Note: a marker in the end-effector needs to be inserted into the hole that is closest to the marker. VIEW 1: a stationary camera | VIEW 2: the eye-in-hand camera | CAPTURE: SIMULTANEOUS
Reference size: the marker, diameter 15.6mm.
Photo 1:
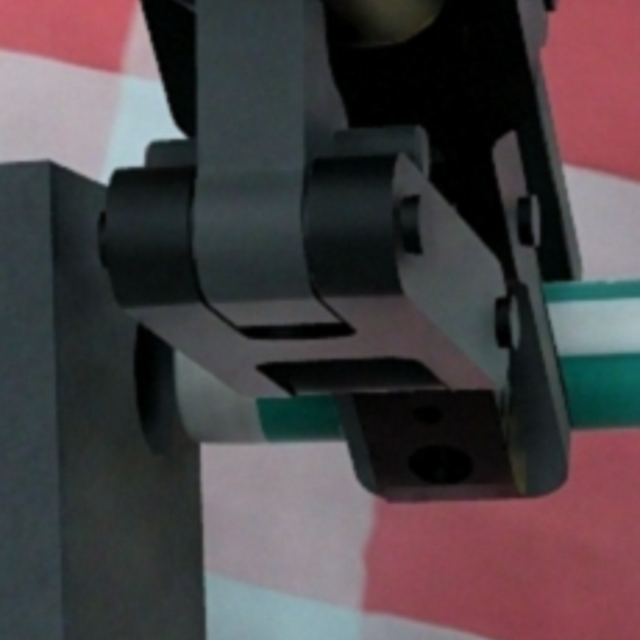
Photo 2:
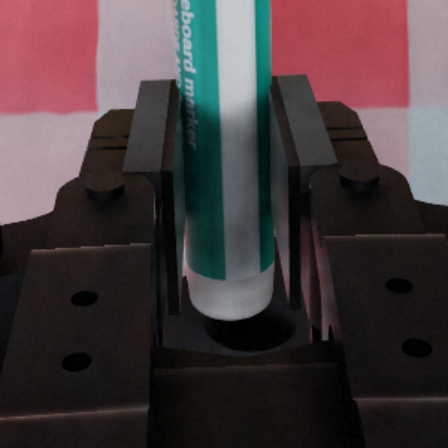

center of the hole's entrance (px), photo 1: (155, 379)
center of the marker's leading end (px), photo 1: (186, 375)
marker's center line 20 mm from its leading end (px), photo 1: (372, 366)
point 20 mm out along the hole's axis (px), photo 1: (340, 369)
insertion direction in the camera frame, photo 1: [-0.95, 0.07, 0.30]
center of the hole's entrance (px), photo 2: (250, 320)
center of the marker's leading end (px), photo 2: (231, 298)
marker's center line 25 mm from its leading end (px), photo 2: (227, 171)
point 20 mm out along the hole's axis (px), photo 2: (249, 220)
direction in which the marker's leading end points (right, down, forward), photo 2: [0.03, 0.94, 0.33]
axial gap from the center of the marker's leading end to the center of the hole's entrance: 2.2 mm
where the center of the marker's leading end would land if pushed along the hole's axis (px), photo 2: (231, 309)
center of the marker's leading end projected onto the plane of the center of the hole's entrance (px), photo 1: (166, 376)
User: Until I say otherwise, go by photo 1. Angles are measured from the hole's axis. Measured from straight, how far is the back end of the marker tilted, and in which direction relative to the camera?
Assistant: 1.6°, away from the camera
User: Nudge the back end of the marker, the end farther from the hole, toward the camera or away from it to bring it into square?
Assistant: Toward the camera
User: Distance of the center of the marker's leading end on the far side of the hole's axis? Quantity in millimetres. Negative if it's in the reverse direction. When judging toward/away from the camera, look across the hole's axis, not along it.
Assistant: +4.6
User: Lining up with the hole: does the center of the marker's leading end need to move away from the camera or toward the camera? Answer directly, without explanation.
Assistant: toward
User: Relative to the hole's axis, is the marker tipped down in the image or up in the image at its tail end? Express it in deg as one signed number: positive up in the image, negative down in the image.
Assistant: -0.5
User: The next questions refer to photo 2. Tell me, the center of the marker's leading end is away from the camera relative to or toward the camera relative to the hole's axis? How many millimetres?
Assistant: 3.2 mm away
